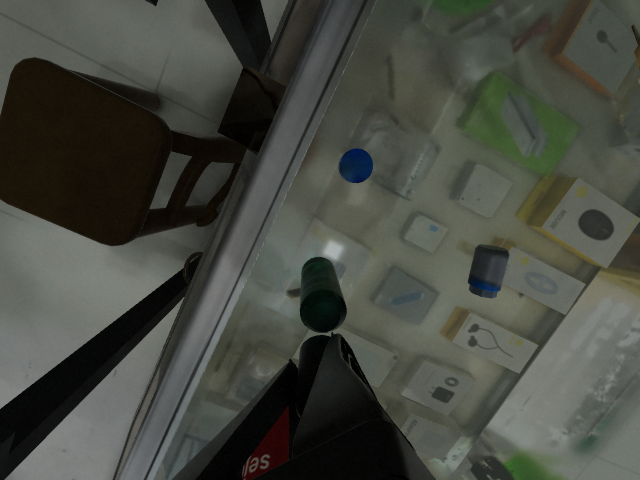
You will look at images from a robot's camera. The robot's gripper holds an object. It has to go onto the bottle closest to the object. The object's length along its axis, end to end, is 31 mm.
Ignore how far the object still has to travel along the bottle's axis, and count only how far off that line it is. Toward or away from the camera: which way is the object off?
Away from the camera
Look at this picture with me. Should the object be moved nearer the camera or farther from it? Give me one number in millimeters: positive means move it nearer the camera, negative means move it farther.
+3.7 mm
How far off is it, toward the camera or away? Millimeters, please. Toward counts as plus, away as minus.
-3.7 mm
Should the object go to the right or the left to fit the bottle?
It should go to the right.
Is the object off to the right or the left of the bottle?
It's off to the left.
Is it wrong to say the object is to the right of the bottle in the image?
Yes
